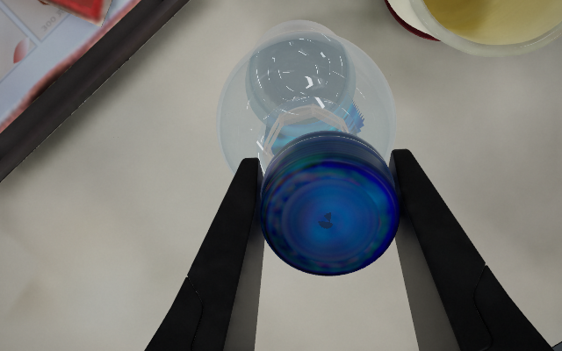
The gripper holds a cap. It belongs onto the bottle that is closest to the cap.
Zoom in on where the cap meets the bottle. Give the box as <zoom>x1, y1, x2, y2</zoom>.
<zoom>200, 60, 440, 300</zoom>
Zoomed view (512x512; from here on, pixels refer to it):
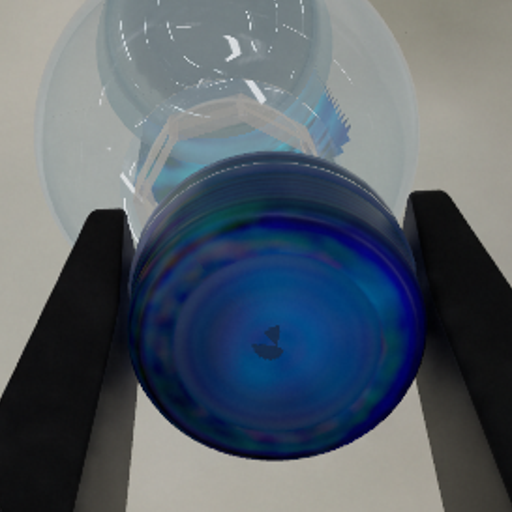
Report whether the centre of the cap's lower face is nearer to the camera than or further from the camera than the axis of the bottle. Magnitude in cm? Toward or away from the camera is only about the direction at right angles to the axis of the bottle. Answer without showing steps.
further, 0.23 cm
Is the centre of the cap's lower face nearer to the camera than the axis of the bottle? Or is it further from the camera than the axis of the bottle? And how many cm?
further, 0.23 cm
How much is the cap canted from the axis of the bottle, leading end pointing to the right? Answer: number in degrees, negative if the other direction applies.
2
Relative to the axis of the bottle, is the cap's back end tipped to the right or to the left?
left
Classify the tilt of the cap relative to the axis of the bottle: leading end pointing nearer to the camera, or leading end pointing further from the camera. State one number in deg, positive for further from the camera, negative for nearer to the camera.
-6
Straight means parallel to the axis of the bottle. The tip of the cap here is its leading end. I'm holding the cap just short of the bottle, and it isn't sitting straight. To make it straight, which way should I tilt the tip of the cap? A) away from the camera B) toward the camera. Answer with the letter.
A
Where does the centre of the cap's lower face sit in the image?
(269,277)
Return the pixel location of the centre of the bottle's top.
(233,209)
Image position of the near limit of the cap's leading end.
(249,150)
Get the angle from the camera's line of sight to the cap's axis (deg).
28°
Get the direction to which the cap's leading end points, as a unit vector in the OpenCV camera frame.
[0.04, -0.44, 0.90]
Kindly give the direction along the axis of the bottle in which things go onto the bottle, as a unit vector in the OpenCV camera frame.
[0.02, -0.34, 0.94]
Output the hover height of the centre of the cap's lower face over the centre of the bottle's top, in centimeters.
2.06 cm
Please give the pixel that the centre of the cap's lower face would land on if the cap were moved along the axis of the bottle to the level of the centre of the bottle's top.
(259,222)
